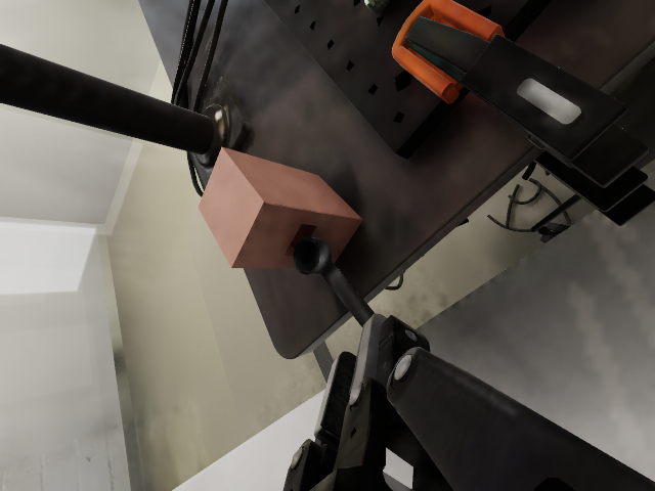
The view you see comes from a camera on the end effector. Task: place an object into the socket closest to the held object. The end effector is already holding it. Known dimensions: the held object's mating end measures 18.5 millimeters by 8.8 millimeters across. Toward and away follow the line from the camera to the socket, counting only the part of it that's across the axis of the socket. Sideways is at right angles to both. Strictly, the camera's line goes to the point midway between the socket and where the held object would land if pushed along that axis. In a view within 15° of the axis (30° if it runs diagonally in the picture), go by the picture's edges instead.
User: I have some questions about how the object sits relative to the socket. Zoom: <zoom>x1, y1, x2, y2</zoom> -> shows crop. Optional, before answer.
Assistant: <zoom>220, 180, 390, 350</zoom>
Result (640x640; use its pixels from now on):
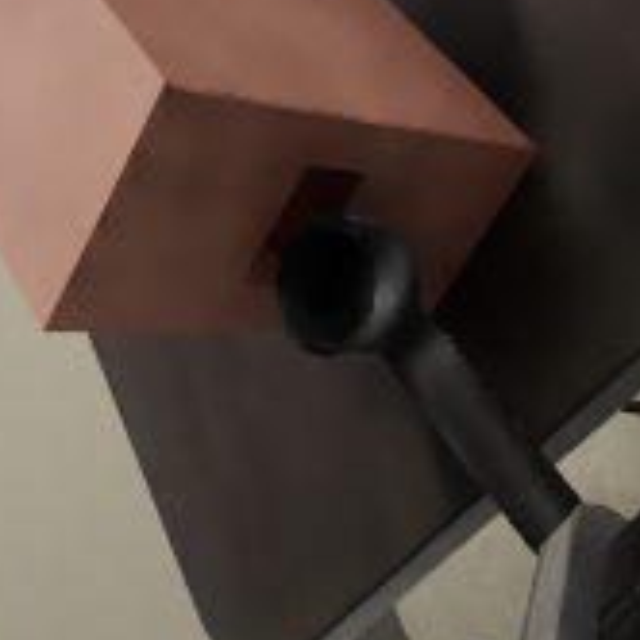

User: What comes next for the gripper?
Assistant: Turn the object 3° anticlockwise, as seen from its back end. Shift the object 2 mm toward the viewer. Then guide it straight in.
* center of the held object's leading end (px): (311,242)
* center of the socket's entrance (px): (303,228)
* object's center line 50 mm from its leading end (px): (533,517)
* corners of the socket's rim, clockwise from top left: (308,165), (366,173), (298,286), (240,284)
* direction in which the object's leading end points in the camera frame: [-0.55, -0.63, 0.56]
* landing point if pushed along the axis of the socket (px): (306,236)
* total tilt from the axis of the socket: 1°
